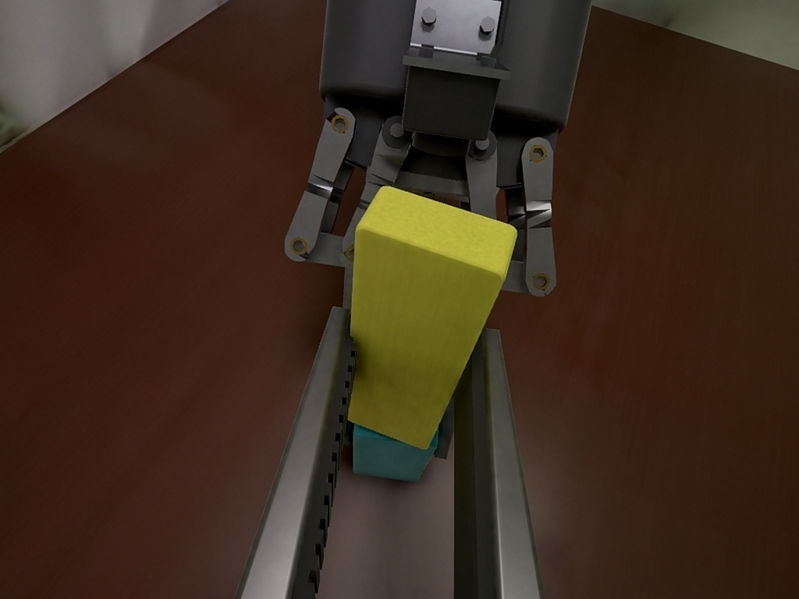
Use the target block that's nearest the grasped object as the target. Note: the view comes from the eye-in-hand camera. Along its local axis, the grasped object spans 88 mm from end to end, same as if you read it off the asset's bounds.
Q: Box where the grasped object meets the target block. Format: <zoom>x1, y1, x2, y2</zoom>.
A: <zoom>230, 130, 540, 440</zoom>
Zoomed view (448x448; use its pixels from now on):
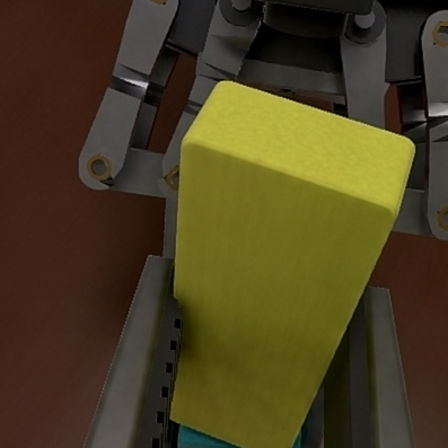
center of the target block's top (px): [242, 419]
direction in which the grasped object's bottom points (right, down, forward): [-0.11, 0.60, 0.79]
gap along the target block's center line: 1.9 mm
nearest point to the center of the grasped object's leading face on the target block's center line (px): [242, 416]
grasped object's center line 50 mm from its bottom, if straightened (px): [254, 324]
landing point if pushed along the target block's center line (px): [234, 418]
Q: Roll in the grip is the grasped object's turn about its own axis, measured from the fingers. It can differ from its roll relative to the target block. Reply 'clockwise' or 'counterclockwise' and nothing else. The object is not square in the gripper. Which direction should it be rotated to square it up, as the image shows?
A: counterclockwise
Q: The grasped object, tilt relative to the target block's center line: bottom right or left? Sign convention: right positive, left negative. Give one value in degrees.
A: -1
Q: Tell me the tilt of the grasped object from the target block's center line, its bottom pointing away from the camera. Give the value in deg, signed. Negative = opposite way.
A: -6
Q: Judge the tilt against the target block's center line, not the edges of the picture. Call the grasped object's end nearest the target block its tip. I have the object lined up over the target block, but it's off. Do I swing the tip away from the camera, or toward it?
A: Away from the camera.
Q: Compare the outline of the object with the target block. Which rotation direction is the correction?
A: Counterclockwise
